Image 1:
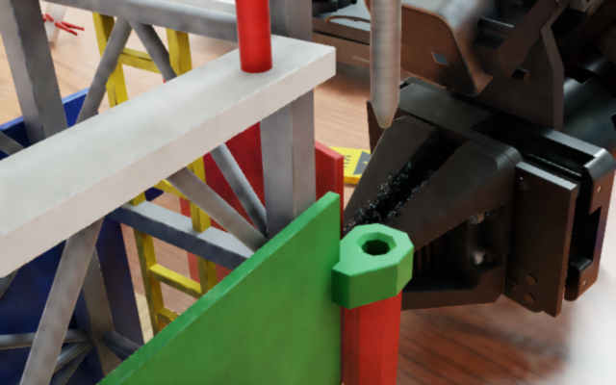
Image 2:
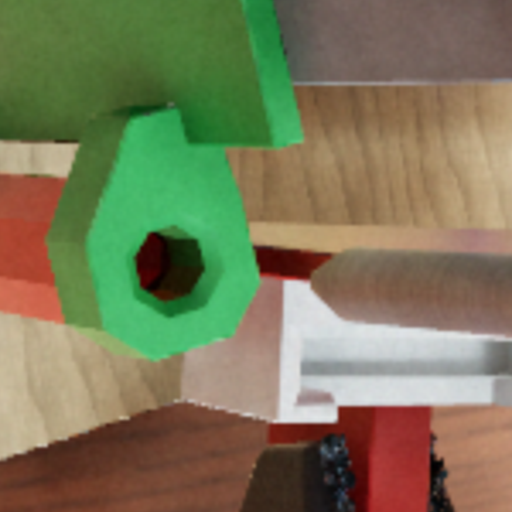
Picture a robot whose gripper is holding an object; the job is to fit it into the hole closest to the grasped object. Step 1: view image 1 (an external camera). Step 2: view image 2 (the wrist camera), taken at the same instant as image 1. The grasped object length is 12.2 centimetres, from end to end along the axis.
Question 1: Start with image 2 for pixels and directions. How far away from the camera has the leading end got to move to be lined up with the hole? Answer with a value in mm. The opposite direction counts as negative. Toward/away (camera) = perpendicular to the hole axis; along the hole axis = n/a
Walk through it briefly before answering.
Image 2: leading end at [320, 282], hole at [175, 264]
Image 1: leading end at [384, 126], hole at [375, 243]
Let g be the gap along the axis, d the offset away from image 2's camera, and s the offset downward in image 2
s ≈ 0.0 mm
In image 2 it looks 11.7 mm out along the axis: 0.42 g + 0.91 d = 11.7
In image 1 it looks 24.9 mm out along the axis: 0.81 g + 0.45 d + 0.38 s = 24.9
Solving: g = 31.7 mm, d = -1.8 mm
=> 1.8
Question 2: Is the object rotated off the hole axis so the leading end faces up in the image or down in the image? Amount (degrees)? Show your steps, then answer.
Leading end at [320, 282]
20 mm back along its center line: [448, 291]
If it were straight, that would be at [444, 297]
The difference has a component of 6.5 px up in the image
At about 13.48 px/mm, that's 6.5 / 13.48 = 0.5 mm
Its tail end leans asin(0.5 / 20) = 1° that way, so its leading end points down in the image
=> Down, 1 degree
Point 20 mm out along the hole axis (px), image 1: [378, 171]
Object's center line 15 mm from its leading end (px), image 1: [385, 59]
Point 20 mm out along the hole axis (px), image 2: [273, 276]
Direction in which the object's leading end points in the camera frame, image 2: [-0.53, 0.00, 0.85]
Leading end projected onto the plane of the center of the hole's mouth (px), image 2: [159, 262]
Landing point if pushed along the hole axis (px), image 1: [380, 246]
